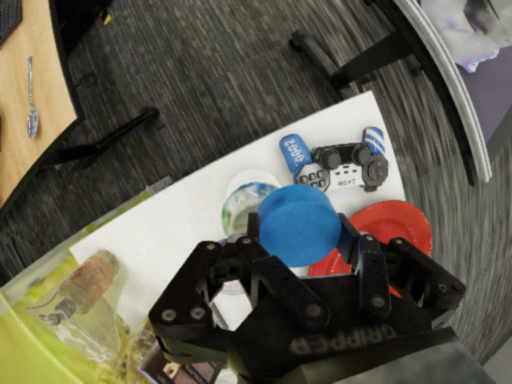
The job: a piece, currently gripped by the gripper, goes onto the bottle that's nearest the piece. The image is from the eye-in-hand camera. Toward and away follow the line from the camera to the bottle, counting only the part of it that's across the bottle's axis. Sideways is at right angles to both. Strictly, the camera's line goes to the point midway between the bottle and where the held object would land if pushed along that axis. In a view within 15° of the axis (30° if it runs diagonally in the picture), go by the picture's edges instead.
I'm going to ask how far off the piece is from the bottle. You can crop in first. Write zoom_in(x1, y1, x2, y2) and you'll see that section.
zoom_in(160, 130, 370, 340)
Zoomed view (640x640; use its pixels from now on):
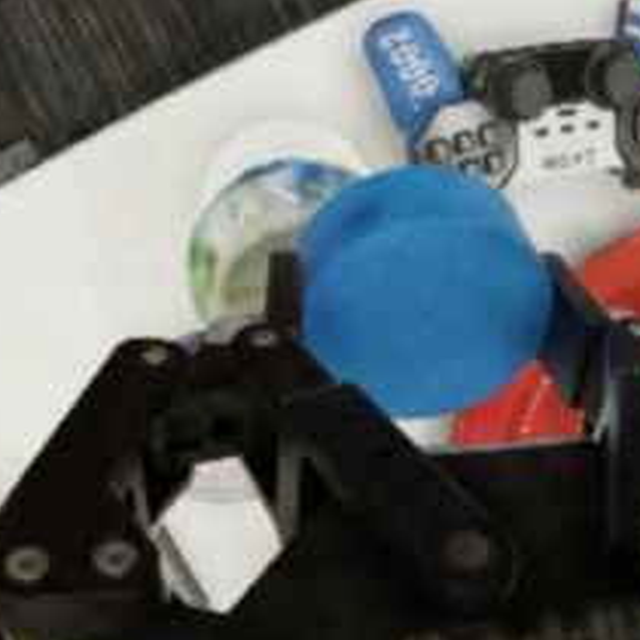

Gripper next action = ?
Swing the piece's rear end 7.0 degrees right and 14.5 degrees towards the camera, pivoting on its leading end. Shift the piece 29 mm left and 7 mm away from the camera. Then push it straight on.

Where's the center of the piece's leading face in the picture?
[411, 272]

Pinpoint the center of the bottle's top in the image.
[306, 314]

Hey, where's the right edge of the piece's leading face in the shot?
[526, 237]

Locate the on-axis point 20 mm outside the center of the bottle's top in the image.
[312, 347]

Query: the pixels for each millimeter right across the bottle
3.7

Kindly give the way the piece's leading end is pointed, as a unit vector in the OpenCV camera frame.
[-0.02, -0.49, 0.87]

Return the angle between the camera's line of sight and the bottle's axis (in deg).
24.4

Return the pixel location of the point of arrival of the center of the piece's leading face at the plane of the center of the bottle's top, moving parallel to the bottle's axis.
[399, 253]
